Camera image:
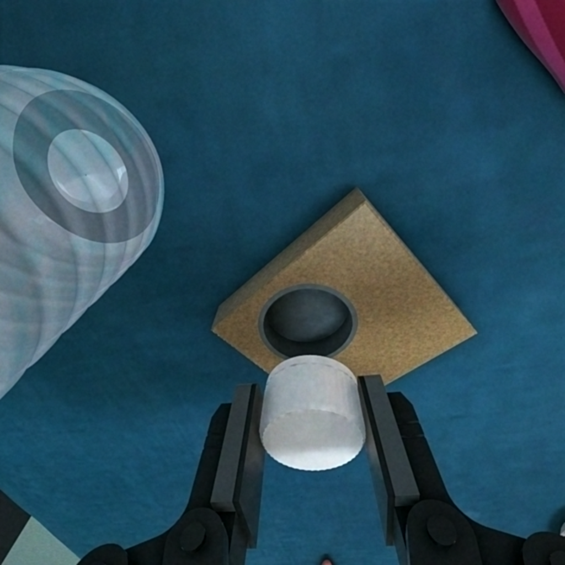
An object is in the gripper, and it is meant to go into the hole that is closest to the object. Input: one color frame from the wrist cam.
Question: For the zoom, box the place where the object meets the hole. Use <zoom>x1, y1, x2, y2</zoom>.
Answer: <zoom>180, 240, 450, 510</zoom>
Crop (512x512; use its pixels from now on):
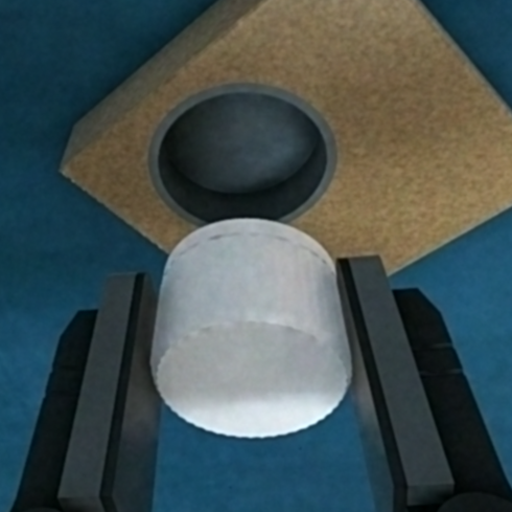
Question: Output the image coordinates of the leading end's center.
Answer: (247, 282)
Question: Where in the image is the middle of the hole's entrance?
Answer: (242, 164)
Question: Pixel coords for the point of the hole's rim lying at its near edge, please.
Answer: (237, 92)
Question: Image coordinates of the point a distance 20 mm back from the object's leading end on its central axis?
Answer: (252, 382)
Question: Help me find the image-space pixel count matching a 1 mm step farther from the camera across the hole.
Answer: 3.6
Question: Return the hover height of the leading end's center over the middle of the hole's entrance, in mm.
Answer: 29 mm
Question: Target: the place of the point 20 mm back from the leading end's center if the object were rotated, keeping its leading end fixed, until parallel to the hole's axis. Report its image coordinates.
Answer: (253, 381)
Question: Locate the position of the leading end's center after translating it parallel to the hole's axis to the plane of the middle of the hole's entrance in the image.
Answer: (242, 182)
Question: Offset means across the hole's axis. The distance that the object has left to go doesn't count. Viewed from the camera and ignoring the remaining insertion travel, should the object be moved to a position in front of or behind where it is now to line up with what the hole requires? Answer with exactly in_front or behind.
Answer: in_front
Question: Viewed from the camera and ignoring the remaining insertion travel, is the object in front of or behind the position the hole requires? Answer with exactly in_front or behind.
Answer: behind
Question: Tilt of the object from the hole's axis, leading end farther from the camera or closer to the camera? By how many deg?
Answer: 0°
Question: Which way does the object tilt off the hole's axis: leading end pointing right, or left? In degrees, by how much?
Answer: right, 1°
